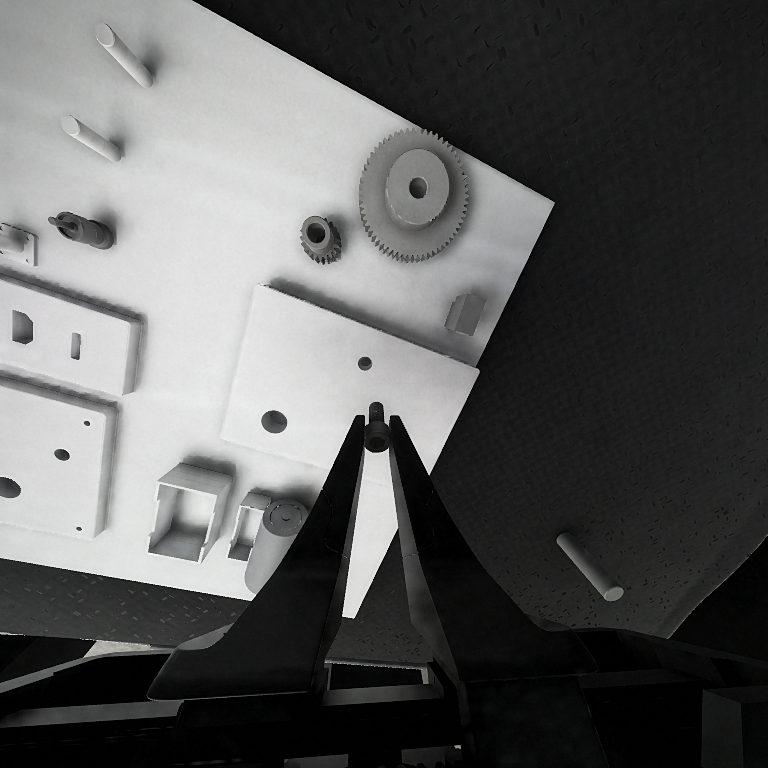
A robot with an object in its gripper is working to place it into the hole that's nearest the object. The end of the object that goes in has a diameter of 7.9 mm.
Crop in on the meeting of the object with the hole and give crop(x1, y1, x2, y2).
crop(310, 340, 420, 450)
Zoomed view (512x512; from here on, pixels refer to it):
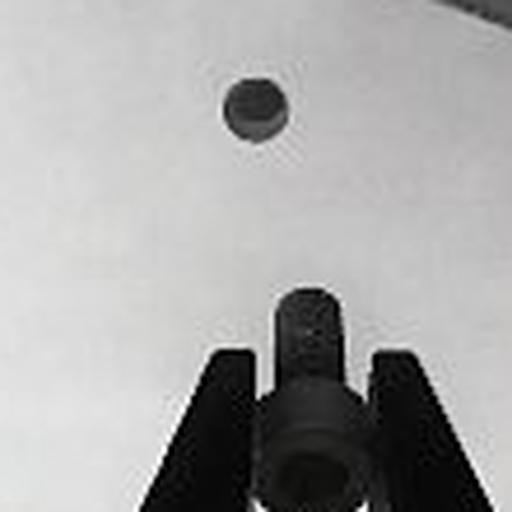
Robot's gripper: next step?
Swing the object's tail end 12° up in the image, pivoting on its leading end. Move the object 6 mm left and 19 mm up in the image. Then push it straight in.
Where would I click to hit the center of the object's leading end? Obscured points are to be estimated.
[308, 312]
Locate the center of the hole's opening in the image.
[256, 110]
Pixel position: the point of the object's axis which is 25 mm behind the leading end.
[312, 455]
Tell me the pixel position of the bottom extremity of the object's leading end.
[308, 340]
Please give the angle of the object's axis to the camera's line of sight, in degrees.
34°
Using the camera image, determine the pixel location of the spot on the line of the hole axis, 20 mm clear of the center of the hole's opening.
[255, 140]
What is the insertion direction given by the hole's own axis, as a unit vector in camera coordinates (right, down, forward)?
[-0.07, -0.27, 0.96]
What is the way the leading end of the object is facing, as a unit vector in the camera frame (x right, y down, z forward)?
[-0.05, -0.47, 0.88]
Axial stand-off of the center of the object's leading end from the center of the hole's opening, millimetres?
Unclear when looking along the axis: probably 25 to 41 mm. A look from the side would help.
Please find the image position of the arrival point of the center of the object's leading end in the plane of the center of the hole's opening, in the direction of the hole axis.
[299, 238]
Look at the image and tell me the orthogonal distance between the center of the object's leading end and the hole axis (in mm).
20 mm
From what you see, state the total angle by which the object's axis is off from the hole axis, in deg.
13°
